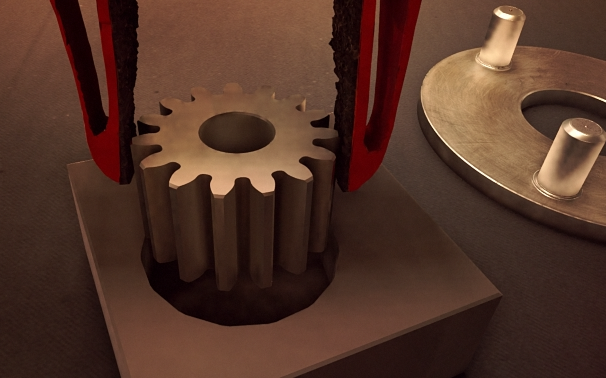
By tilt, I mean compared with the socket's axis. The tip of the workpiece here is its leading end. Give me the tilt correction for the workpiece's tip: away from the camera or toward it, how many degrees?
Away from the camera, 2°
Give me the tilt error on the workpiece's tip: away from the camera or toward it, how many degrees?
Toward the camera, 2°
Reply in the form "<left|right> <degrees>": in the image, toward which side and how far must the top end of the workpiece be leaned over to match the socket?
right 2
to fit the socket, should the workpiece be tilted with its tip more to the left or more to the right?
left
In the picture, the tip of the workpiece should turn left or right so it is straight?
left
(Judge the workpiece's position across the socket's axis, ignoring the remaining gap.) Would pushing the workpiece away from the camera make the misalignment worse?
Yes
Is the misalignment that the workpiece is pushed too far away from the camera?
Yes
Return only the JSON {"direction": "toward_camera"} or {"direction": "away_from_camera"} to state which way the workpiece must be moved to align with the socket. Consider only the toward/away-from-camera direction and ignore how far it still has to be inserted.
{"direction": "toward_camera"}
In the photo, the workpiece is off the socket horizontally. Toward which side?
The left side
